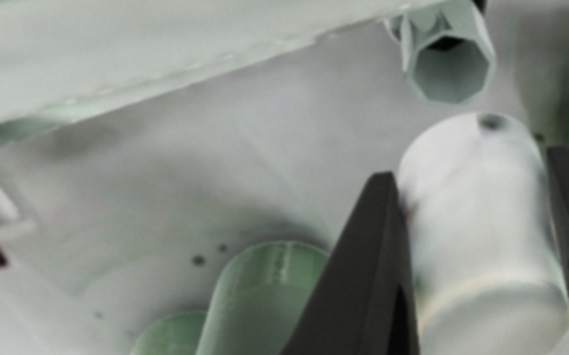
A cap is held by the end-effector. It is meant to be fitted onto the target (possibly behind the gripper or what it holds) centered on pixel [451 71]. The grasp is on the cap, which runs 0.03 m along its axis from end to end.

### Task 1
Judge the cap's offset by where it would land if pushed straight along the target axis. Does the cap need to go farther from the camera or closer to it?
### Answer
Closer to the camera, by 2 mm.
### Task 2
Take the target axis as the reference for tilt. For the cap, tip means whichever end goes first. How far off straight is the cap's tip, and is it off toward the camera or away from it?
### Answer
5.8°, toward the camera
